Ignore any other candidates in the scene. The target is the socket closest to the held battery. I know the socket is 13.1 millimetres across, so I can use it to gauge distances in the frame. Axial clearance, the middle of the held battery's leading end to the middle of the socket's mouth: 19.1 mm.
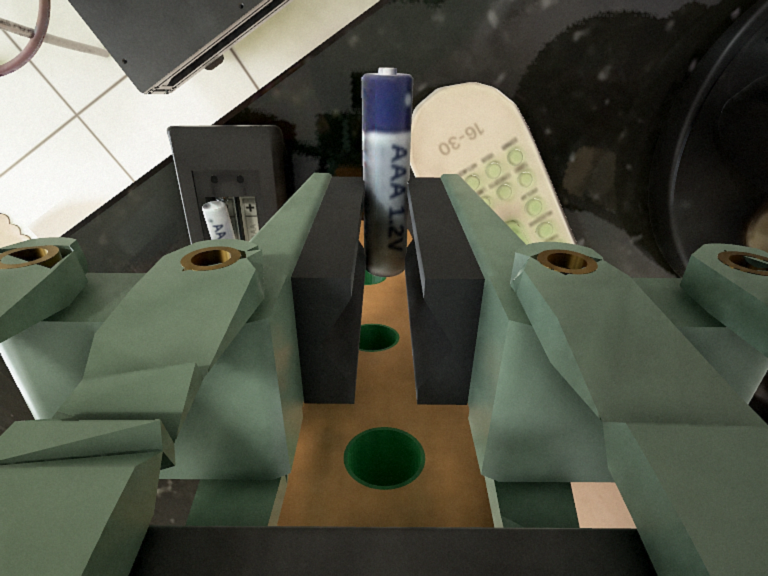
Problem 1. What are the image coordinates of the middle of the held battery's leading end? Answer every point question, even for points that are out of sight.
(385, 269)
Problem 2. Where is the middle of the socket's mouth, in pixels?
(372, 336)
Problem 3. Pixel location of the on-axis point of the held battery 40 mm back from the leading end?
(387, 93)
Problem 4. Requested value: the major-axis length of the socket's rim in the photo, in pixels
49 px
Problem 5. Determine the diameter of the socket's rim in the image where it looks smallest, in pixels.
25 px
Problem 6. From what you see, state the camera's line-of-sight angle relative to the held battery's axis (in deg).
63°
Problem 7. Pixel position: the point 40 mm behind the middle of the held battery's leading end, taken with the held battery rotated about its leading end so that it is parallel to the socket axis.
(386, 92)
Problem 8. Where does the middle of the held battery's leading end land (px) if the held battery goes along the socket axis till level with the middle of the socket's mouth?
(384, 336)
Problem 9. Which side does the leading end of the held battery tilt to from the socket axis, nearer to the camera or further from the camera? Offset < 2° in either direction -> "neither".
Further
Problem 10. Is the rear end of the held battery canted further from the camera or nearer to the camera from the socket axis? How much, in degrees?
Nearer, 5°
